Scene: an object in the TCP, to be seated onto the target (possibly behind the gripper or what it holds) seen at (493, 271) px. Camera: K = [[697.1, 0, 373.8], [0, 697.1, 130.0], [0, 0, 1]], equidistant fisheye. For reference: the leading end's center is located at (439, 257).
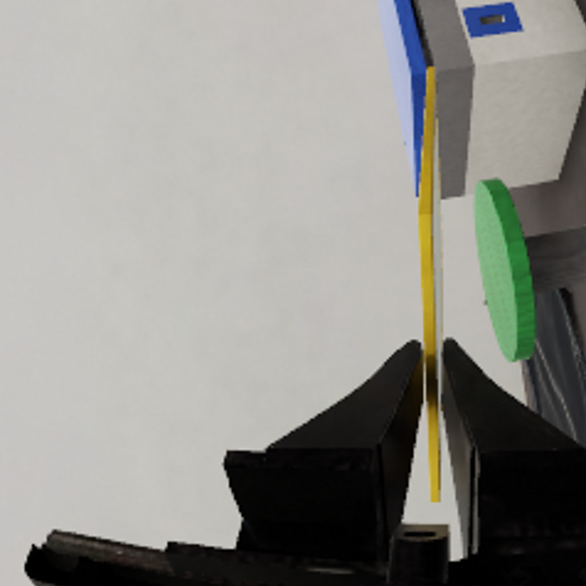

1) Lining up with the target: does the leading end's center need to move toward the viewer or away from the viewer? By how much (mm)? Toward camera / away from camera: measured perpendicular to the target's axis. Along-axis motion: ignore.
Unclear from this view: somewhere between 9 mm away and 34 mm away. I'd look again from closer, or from another side.
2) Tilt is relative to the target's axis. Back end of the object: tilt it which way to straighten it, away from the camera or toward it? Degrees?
Toward the camera, 6°
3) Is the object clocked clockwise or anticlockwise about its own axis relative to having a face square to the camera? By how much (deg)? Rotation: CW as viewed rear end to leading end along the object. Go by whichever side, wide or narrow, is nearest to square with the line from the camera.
30° clockwise
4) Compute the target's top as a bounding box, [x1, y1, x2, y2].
[473, 182, 516, 363]
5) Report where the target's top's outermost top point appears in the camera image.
(477, 180)
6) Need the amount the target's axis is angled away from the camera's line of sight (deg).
81
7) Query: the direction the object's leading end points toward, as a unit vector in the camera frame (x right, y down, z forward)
[0.99, -0.04, -0.11]
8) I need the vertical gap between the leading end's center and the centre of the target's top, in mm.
21
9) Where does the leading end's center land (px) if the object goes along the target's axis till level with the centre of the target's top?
(497, 247)
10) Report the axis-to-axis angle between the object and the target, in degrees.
10
